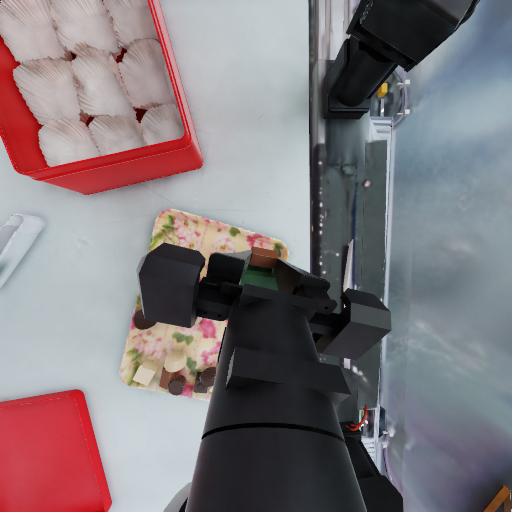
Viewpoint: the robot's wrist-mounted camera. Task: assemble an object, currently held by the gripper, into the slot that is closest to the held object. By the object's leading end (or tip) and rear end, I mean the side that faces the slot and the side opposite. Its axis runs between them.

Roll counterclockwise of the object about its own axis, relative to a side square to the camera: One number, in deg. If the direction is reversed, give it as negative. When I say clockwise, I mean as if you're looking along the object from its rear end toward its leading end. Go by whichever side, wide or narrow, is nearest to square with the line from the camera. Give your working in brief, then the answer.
Across its leading end, its midline runs from (247, 261) to (273, 266)
Square to the camera, that would run from (248, 259) to (273, 268)
So it's rolled about 16° counterclockwise
Answer: 16

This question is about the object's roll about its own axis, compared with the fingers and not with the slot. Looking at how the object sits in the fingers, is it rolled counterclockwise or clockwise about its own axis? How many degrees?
Counterclockwise, 6°

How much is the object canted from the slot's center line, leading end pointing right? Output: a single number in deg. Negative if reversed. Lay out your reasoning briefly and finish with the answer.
Leading end at (260, 264)
20 mm back along its center line: (265, 252)
If it were straight, that would be at (263, 250)
The difference has a component of 2.3 px right
At about 0.78 px/mm, that's 2.3 / 0.78 = 2.9 mm
Its rear end leans asin(2.9 / 20) = 8° that way, so its leading end points left
Answer: -8

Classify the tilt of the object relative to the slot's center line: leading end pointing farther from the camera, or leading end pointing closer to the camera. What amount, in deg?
Farther, 9°

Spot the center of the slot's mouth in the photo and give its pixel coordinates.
(260, 268)

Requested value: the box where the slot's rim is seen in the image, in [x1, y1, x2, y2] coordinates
[246, 264, 272, 272]

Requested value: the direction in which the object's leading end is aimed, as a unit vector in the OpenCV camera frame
[-0.26, 0.77, 0.58]

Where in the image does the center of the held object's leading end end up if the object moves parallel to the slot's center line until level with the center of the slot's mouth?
(259, 268)

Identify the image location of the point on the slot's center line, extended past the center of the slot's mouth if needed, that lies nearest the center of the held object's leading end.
(260, 264)
